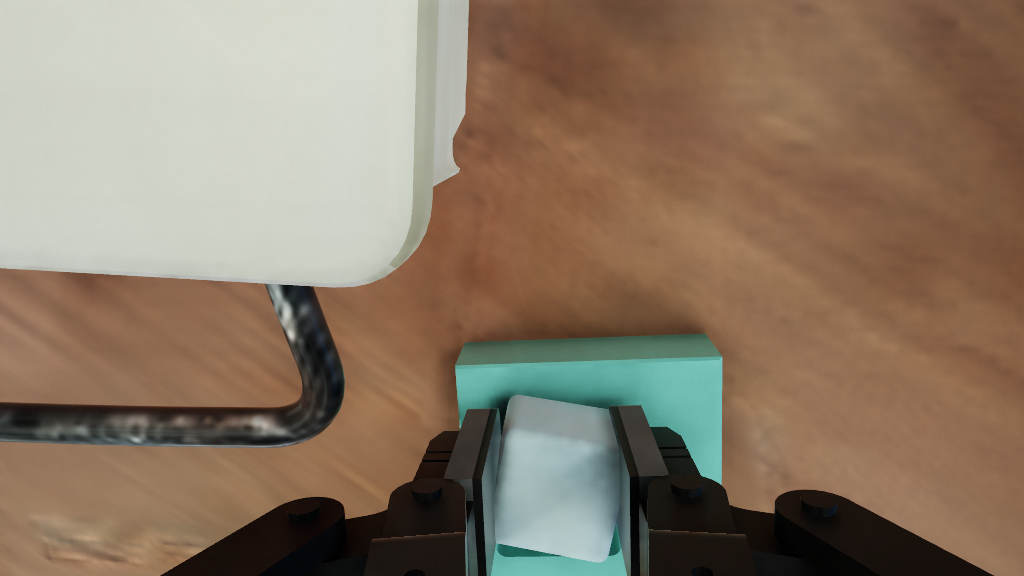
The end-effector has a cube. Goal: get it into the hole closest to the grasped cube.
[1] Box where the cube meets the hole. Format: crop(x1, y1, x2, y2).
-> crop(320, 196, 700, 576)
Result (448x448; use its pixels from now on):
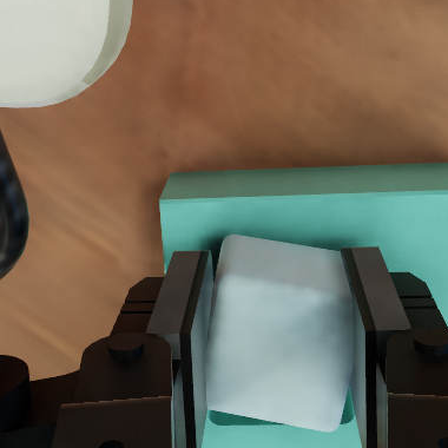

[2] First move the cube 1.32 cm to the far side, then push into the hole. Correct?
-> No. Roll the cube 14° counterclockwise, as seen from its rear end. Then make that move, and push it straight in.

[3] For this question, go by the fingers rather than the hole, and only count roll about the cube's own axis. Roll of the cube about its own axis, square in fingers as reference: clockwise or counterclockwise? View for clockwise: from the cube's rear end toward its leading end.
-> Clockwise

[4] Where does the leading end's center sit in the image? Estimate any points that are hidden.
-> [276, 302]

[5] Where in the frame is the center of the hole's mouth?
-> [278, 354]

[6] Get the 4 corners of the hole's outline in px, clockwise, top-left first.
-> [198, 282], [353, 278], [357, 424], [207, 426]

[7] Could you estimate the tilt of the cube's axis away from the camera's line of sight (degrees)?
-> 25°

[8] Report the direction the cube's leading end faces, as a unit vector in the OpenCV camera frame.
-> [0.05, -0.20, 0.98]

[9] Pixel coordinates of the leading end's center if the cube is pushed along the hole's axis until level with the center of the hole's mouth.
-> [276, 292]

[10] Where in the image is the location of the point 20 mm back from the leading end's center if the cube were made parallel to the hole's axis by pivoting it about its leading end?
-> [276, 354]
